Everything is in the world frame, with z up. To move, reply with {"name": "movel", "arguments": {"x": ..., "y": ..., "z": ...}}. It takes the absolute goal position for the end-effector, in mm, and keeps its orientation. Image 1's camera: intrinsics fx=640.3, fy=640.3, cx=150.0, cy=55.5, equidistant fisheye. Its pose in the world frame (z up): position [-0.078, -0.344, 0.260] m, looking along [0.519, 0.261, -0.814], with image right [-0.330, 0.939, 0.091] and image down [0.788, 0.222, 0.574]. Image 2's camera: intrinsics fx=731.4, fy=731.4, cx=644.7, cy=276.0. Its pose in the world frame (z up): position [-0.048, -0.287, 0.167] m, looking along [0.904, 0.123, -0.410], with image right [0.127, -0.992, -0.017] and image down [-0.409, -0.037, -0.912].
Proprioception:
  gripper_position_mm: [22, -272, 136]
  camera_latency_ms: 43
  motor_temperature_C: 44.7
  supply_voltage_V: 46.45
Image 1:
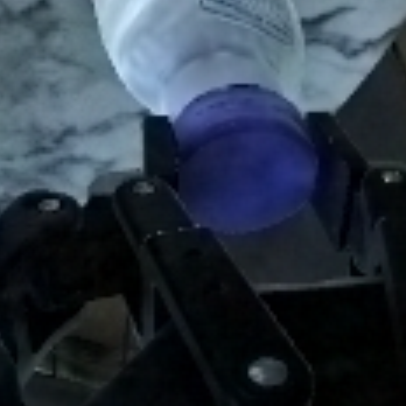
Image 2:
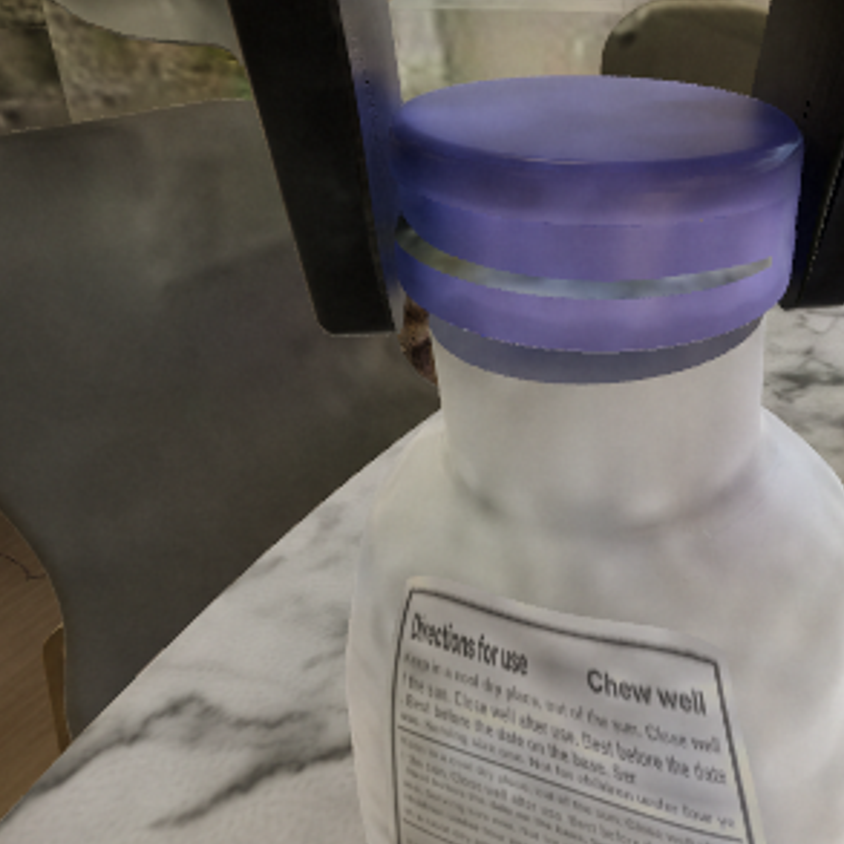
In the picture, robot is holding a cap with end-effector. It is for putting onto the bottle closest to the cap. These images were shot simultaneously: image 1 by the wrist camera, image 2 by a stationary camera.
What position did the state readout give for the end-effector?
[22, -272, 136]

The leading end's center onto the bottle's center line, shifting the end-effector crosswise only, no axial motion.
{"name": "movel", "arguments": {"x": 22, "y": -272, "z": 136}}
